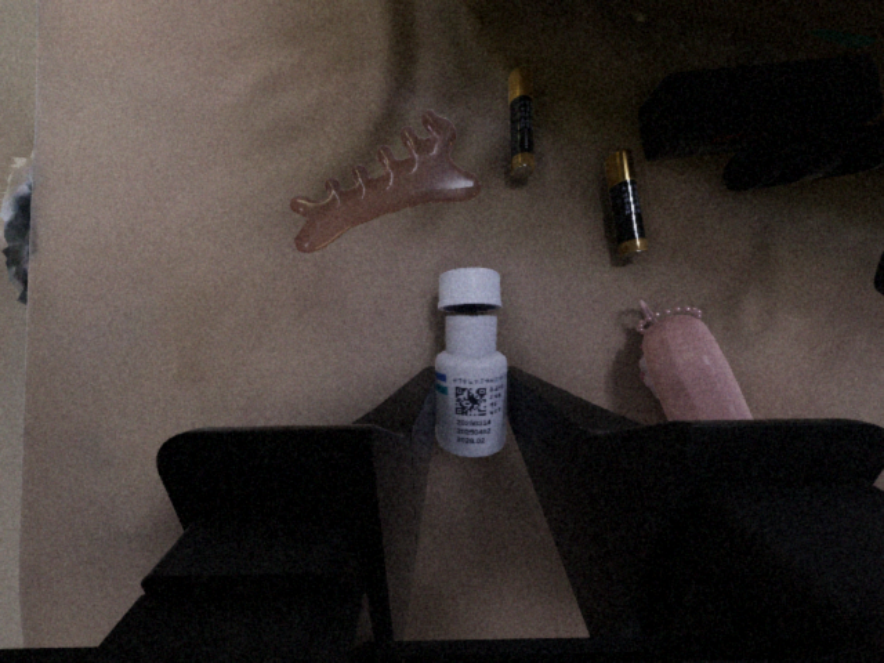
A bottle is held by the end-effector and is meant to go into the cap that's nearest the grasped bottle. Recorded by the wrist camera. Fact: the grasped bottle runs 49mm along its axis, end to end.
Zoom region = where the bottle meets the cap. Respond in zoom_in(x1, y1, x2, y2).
zoom_in(360, 260, 570, 470)
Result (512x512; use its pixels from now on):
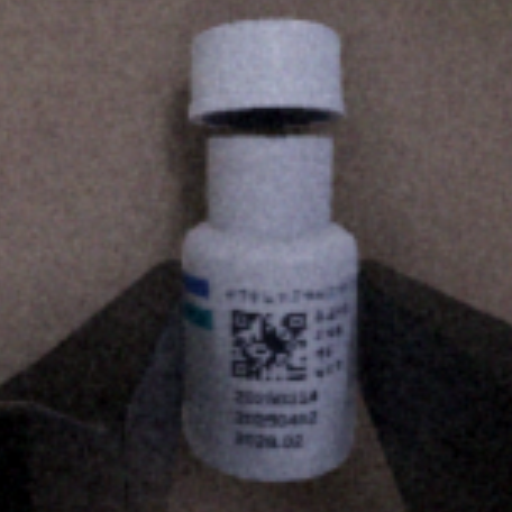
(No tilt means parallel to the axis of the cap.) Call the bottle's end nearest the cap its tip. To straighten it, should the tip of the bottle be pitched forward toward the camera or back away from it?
The tip should be pitched back away from the camera.
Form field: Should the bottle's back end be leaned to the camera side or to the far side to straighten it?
The back end should be leaned 8° to the camera side.
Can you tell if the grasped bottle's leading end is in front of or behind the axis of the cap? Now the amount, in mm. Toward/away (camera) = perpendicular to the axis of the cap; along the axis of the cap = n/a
Can't tell exactly from this view: somewhere between 7 mm in front and 9 mm behind. A closer look or another angle would help.
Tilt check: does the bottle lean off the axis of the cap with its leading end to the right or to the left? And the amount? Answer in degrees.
1 deg right
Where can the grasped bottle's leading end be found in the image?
(269,137)
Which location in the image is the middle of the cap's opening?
(266,118)
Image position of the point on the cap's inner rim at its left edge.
(200,120)
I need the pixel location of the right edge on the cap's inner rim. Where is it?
(332,116)
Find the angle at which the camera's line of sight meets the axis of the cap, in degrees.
82
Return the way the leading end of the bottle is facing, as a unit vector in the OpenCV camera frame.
[-0.01, -1.00, -0.08]
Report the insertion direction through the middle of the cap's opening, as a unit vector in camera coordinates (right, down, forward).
[-0.01, -1.00, 0.06]
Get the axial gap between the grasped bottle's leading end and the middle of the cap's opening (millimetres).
4
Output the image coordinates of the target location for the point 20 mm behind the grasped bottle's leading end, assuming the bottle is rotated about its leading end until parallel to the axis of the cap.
(271,268)
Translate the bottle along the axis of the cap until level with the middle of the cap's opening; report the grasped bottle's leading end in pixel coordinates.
(268,114)
